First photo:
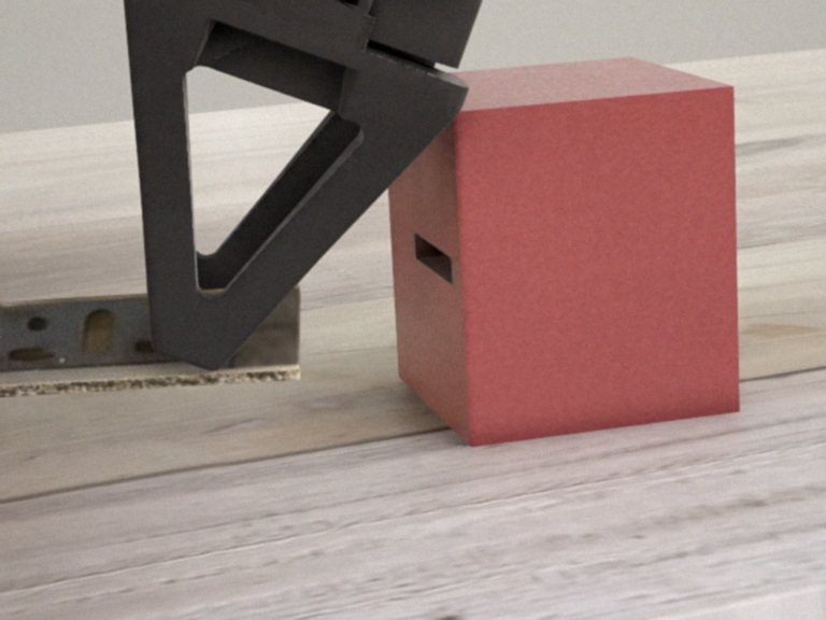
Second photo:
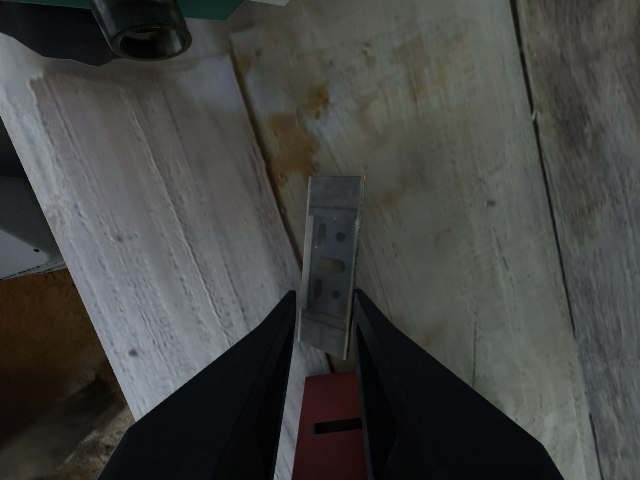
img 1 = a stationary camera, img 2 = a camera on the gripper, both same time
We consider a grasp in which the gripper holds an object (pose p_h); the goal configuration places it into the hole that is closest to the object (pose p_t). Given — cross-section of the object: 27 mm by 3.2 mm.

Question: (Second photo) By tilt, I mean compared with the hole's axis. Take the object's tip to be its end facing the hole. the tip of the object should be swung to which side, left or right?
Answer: right
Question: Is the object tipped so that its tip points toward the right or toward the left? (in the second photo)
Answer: Its tip points toward the left.
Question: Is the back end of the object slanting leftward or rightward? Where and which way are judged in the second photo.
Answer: It slants rightward.
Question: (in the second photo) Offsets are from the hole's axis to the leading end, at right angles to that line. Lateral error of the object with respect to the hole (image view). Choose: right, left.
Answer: Left
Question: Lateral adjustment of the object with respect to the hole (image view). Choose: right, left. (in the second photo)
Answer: Right
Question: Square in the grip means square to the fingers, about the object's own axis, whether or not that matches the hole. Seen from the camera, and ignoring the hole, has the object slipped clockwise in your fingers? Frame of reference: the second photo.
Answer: Yes
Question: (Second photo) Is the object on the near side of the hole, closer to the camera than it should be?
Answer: No
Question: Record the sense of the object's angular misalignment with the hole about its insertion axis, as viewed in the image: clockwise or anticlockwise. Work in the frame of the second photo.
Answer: clockwise
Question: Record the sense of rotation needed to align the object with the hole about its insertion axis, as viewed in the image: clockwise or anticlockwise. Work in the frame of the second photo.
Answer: anticlockwise
